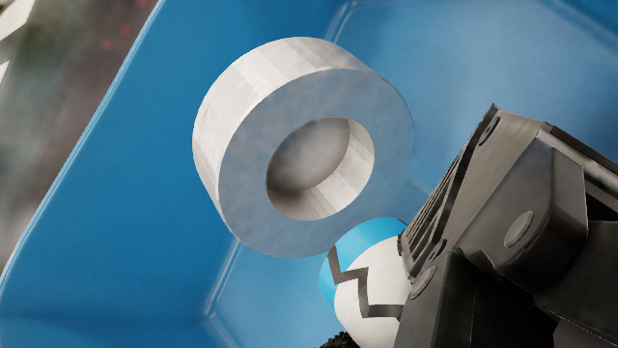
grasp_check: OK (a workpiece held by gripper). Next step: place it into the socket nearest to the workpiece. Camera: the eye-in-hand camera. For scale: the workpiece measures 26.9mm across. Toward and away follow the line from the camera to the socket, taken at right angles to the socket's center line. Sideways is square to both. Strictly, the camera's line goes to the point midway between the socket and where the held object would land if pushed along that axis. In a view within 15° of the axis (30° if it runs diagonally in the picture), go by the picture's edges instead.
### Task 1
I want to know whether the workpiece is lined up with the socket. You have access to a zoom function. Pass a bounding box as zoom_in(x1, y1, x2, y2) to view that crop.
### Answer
zoom_in(180, 38, 490, 348)
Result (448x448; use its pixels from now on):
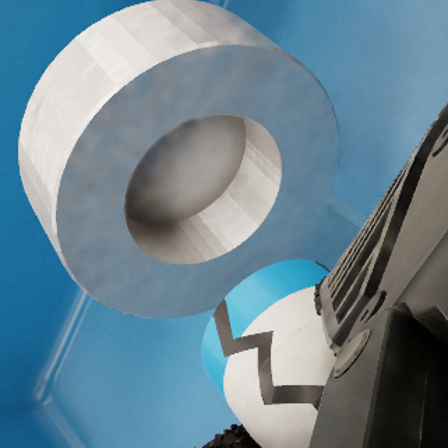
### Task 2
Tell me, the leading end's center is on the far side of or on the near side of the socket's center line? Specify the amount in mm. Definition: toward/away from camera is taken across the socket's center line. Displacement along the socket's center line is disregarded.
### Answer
6.5 mm to the far side
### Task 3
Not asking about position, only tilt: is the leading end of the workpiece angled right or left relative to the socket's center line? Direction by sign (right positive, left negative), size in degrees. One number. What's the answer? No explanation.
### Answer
-2
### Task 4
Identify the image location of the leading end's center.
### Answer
[273, 327]
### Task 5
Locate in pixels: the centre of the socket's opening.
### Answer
[205, 191]
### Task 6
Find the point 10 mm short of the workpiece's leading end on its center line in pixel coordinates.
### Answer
[305, 364]
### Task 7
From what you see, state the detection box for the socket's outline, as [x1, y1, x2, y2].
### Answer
[124, 113, 281, 264]
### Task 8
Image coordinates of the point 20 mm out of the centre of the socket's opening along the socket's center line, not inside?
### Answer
[254, 248]
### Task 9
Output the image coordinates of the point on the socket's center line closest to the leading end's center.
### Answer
[285, 283]
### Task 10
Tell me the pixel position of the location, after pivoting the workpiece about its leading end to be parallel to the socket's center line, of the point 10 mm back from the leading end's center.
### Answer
[303, 365]
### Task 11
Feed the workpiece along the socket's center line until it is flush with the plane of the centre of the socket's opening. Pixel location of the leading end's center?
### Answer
[197, 232]
